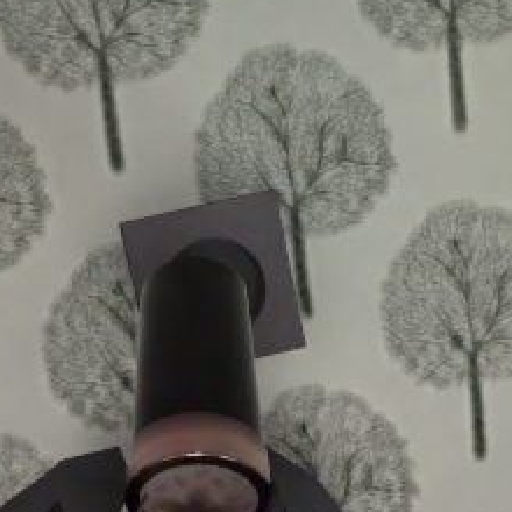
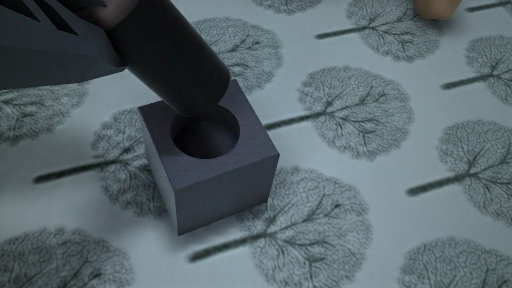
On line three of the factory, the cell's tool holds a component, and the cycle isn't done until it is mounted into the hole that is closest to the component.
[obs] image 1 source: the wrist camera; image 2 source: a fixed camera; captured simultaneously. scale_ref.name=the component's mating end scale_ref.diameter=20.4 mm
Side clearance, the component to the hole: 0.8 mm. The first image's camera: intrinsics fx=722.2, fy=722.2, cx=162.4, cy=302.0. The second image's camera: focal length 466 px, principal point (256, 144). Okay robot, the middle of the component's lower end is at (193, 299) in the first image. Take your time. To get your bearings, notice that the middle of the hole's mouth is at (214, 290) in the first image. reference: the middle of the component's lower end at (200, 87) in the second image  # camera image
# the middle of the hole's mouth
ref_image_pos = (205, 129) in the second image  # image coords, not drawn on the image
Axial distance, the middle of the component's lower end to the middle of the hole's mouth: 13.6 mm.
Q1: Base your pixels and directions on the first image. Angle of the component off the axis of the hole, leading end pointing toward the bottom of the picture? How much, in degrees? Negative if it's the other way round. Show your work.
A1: Leading end at (193, 299)
30 mm back along its center line: (196, 417)
If it were straight, that would be at (215, 320)
The difference has a component of 103.6 px toward the bottom of the picture
At about 6.33 px/mm, that's 103.6 / 6.33 = 16.4 mm
Its back end leans asin(16.4 / 30) = 33° that way, so its leading end points toward the top of the picture
Final answer: -33

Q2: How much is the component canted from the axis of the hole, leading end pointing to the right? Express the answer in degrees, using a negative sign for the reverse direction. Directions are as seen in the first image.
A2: 4

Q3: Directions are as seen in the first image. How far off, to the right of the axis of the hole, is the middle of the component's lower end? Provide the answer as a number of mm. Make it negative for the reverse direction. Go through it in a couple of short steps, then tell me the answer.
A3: Leading end at (193, 299), hole at (214, 290)
Gap along the axis ≈ 13.6 mm
Pushed straight in, it lands at (186, 292)
Its miss has a component of 27.5 px to the left
Scale that way ≈ 4.72 px/mm
Offset = 27.5 / 4.72 = 5.8 mm
Final answer: -5.8

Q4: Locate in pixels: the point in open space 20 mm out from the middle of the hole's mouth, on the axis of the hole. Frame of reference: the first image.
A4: (229, 300)

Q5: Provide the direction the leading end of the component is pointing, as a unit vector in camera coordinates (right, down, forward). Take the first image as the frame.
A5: [0.02, -0.63, 0.77]

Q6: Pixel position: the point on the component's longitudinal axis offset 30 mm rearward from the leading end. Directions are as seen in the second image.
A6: (134, 21)

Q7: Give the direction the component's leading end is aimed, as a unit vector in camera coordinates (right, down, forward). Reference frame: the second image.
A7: [0.46, 0.45, 0.76]

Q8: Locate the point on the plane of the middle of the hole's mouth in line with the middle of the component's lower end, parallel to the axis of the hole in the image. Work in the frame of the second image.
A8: (200, 115)
